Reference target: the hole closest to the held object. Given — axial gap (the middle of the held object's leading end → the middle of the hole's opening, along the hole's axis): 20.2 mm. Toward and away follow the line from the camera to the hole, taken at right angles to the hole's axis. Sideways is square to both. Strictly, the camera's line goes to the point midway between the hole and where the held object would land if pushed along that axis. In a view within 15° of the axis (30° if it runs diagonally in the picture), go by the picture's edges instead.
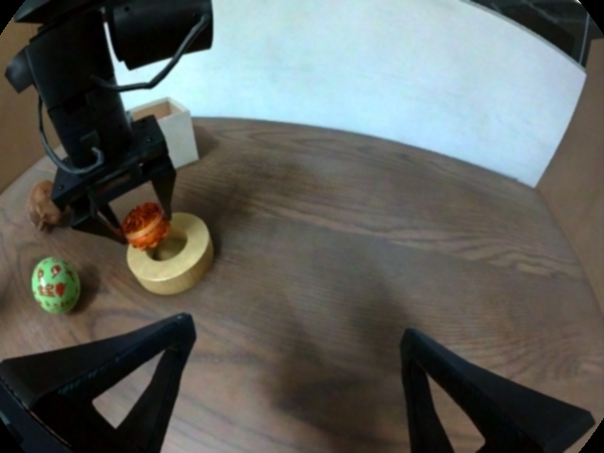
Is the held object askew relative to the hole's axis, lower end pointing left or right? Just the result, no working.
Right

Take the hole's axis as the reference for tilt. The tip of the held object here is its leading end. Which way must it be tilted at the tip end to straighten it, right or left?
left

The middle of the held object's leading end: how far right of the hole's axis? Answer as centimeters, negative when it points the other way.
-1.10

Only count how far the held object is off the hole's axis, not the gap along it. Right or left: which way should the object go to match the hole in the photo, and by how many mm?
Right, 11.0 mm
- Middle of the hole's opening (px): (165, 242)
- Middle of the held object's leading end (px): (151, 233)
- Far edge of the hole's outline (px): (159, 229)
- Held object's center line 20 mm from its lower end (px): (142, 220)
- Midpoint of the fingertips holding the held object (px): (147, 229)
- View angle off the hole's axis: 49°
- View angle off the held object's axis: 56°
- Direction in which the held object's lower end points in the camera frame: [0.06, 0.71, 0.70]
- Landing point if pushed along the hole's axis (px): (157, 246)
